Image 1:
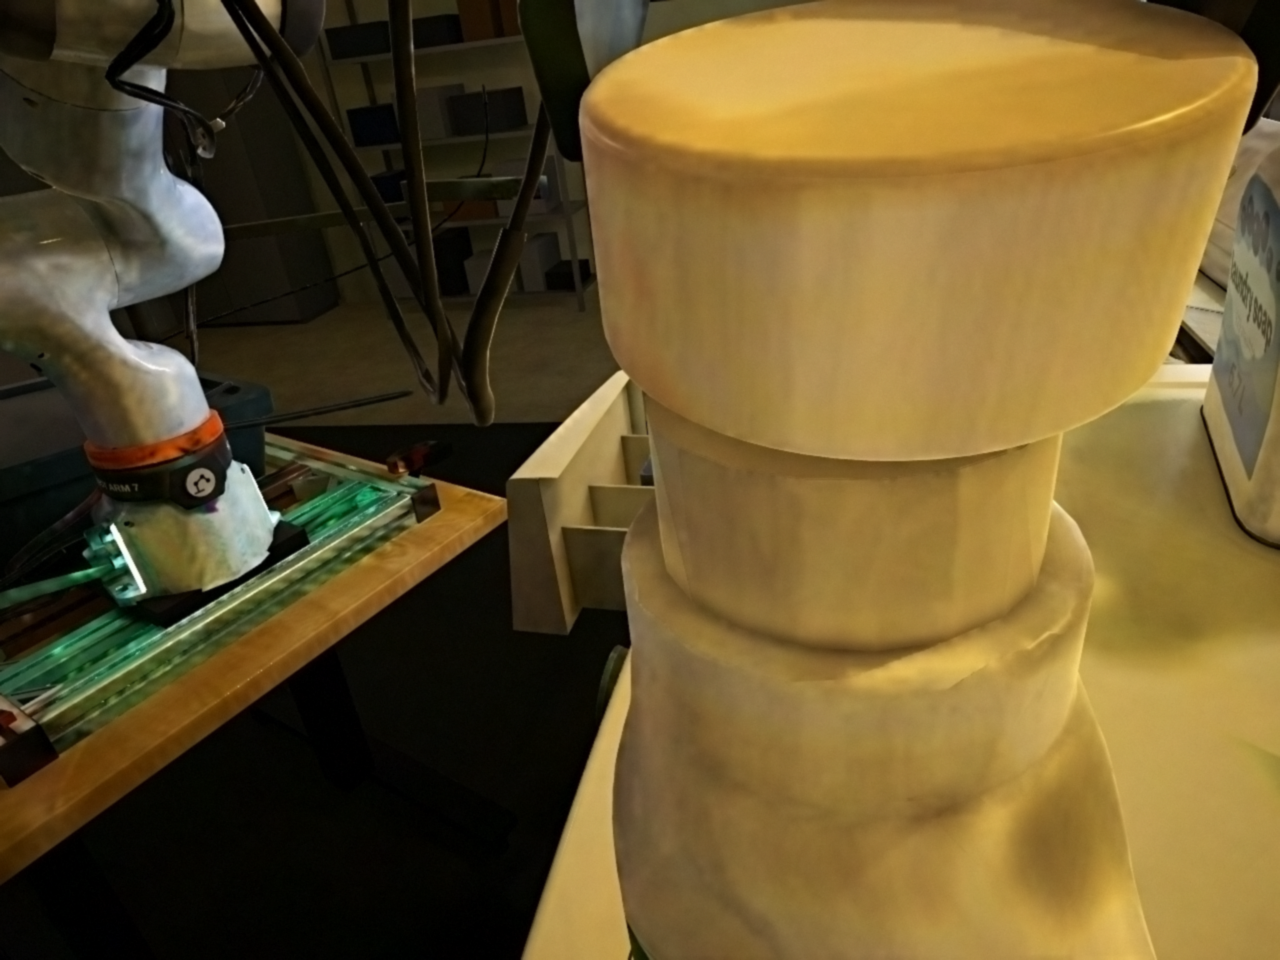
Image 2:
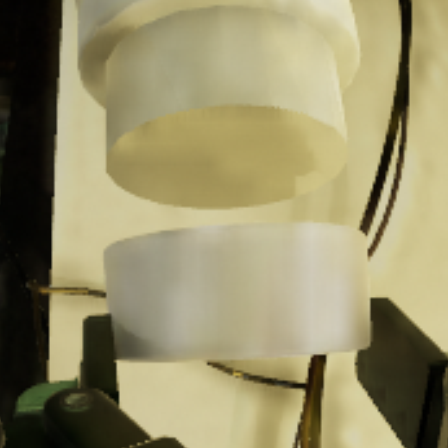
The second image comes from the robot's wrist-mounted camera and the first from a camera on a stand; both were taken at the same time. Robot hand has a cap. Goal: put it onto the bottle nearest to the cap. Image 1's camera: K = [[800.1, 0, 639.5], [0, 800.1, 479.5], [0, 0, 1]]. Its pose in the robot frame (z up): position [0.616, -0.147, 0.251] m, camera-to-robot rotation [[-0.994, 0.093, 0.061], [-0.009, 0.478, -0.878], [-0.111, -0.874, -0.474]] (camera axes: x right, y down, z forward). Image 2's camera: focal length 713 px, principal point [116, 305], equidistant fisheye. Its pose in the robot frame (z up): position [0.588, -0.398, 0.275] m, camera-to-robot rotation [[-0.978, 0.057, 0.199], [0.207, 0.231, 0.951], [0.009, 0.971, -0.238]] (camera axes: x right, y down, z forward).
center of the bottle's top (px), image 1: [844, 382]
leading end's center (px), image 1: [865, 302]
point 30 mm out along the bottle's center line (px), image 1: [847, 150]
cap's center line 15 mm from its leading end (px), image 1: [875, 174]
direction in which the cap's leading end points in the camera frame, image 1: [0.11, 0.76, 0.64]
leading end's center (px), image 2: [234, 241]
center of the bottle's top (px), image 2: [228, 165]
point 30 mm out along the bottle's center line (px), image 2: [236, 293]
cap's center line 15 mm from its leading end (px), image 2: [238, 305]
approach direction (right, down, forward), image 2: [-0.01, -0.97, 0.24]
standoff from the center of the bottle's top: 14 mm
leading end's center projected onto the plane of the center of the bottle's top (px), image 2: [230, 184]
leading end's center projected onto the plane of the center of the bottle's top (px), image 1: [863, 415]
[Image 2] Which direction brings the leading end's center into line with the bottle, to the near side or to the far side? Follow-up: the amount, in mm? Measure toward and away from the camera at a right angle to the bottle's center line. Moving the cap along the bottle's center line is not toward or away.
near side, 11 mm
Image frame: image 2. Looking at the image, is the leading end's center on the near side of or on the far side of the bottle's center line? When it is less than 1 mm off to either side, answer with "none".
far side
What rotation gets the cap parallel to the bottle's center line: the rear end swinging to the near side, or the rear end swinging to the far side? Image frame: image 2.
near side
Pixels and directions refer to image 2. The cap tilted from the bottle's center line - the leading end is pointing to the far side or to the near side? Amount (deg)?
near side, 12°
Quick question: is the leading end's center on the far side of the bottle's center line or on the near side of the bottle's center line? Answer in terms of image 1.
near side
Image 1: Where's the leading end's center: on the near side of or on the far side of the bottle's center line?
near side
